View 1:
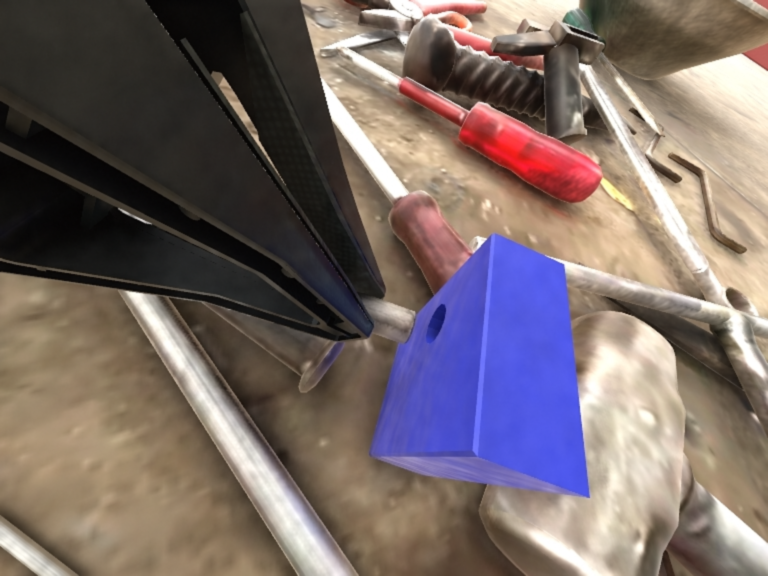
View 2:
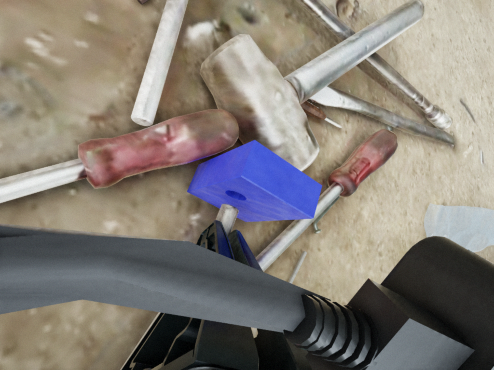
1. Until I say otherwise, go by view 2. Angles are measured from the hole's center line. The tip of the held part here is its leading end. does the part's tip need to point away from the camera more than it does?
yes
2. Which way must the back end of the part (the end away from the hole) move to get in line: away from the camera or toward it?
Toward it
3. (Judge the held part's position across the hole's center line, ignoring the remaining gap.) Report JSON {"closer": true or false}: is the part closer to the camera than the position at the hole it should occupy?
{"closer": false}
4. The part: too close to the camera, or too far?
Too far
